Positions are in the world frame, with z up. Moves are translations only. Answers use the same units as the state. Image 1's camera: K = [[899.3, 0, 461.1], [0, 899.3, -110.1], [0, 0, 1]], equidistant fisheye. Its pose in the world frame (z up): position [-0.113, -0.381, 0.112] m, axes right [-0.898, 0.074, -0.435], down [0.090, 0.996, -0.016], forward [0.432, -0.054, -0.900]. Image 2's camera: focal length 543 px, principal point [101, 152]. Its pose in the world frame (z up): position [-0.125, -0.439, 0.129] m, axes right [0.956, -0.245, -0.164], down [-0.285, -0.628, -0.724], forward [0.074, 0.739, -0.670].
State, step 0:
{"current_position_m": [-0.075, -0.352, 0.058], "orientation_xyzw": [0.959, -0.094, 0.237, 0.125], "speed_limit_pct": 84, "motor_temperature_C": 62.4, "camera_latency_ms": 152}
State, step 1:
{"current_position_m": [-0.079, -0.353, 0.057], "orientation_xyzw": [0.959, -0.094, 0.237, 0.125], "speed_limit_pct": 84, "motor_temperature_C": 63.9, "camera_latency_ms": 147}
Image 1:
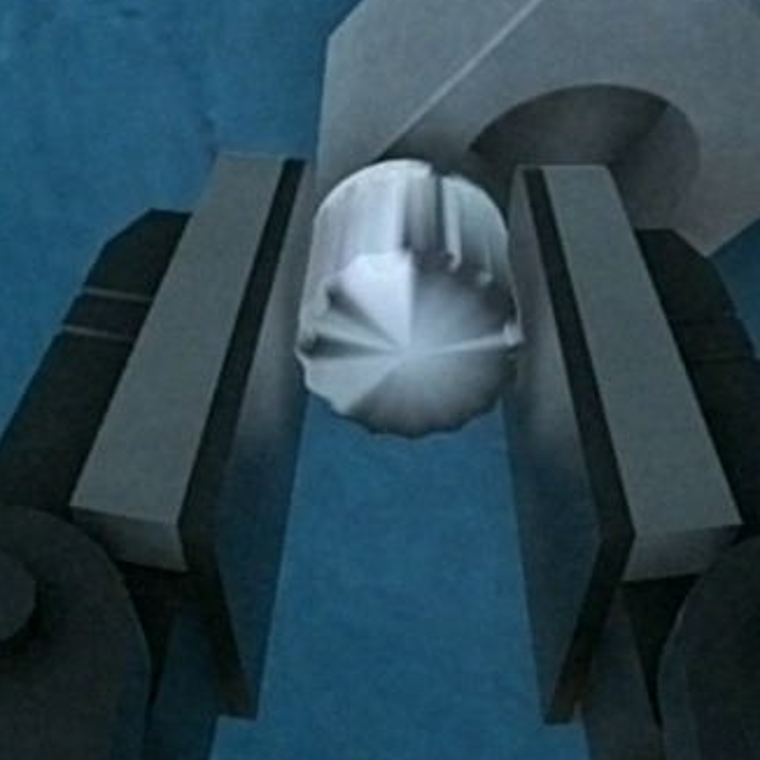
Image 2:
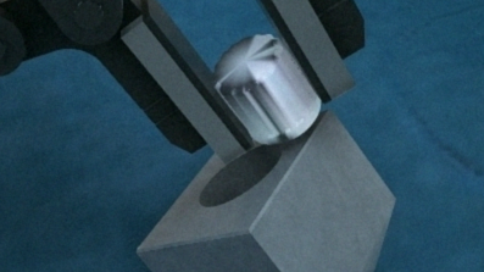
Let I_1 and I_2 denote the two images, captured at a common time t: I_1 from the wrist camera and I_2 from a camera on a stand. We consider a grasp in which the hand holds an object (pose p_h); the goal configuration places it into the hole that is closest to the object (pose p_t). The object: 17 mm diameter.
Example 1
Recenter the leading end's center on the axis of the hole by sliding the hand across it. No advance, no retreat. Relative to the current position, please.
[-0.014, -0.001, -0.006]
